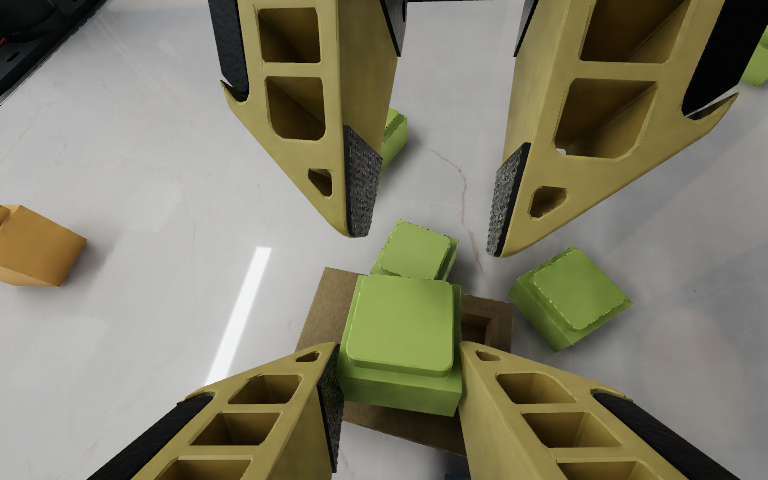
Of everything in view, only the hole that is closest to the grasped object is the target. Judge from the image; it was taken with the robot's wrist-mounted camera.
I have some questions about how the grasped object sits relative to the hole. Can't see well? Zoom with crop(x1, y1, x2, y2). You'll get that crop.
crop(180, 150, 510, 480)
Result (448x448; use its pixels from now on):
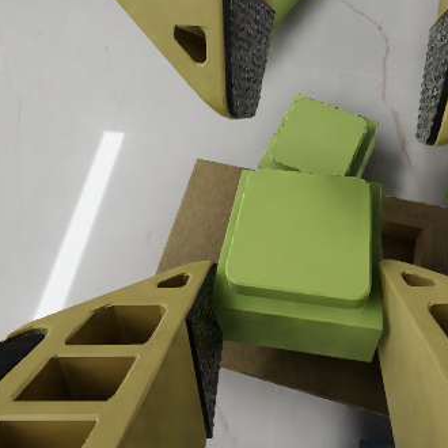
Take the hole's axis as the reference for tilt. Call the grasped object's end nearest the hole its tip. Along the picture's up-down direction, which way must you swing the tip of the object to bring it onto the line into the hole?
Upward
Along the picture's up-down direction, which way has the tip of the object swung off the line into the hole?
Downward
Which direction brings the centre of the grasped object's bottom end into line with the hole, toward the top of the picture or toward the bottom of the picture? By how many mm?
up, 2.0 mm
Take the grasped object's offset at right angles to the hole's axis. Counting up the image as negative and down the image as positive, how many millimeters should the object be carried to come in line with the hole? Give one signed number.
-2.0 mm
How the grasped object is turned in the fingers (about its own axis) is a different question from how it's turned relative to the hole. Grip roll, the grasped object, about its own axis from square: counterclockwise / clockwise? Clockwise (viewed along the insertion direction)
clockwise
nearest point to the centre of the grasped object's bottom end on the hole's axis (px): (355, 268)
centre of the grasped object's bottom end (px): (302, 278)
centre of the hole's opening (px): (353, 276)
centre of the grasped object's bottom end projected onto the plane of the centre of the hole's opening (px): (305, 285)
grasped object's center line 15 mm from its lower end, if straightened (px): (298, 266)
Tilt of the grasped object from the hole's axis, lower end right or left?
left
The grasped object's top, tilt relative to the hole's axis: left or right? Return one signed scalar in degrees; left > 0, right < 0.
-4
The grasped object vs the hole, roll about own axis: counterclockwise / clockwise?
counterclockwise
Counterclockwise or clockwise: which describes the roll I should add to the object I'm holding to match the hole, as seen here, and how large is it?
Clockwise, 7°.
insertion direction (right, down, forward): [0.11, 0.48, 0.87]
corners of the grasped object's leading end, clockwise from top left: (249, 213), (371, 226), (371, 362), (221, 340)
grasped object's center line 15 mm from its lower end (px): (302, 247)
